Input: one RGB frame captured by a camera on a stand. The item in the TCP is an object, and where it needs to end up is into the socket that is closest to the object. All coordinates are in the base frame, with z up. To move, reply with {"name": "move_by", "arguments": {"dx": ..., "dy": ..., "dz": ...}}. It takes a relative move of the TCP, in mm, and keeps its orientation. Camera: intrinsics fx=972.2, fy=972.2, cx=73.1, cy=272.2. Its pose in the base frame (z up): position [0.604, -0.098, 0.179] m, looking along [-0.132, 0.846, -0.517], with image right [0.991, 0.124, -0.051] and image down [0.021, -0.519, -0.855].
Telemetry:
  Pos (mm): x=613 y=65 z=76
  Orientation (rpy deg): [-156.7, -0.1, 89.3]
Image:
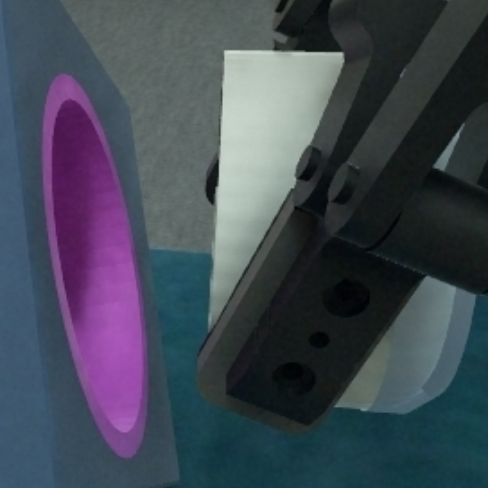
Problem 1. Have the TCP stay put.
{"name": "move_by", "arguments": {"dx": 0, "dy": 0, "dz": 0}}
